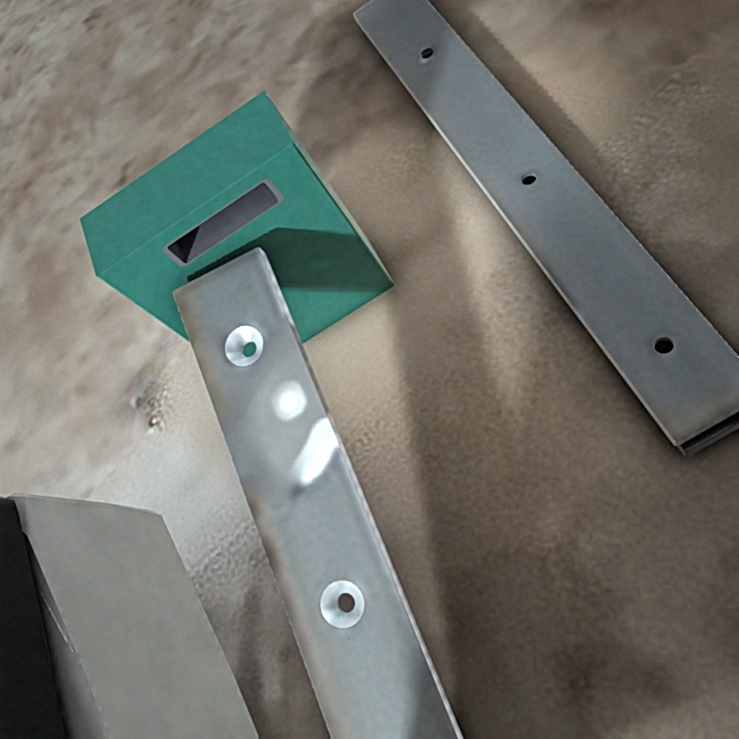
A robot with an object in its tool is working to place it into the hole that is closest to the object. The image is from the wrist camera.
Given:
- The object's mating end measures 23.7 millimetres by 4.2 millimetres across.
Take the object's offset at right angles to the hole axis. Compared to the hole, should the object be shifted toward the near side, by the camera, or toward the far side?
Toward the near side, 9 mm.

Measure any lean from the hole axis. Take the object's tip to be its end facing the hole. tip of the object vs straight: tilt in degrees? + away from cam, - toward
-14°

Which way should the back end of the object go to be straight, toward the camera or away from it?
Toward the camera, by 14°.

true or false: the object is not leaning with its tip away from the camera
true

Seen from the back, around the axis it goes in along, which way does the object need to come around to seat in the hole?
Counterclockwise

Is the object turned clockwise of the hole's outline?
Yes.

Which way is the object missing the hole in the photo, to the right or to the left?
It's missing it to the left.

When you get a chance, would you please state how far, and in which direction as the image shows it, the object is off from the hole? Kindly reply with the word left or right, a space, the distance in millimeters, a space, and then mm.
left 5 mm

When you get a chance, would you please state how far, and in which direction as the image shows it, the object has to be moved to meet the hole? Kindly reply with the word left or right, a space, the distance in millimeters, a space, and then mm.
right 5 mm
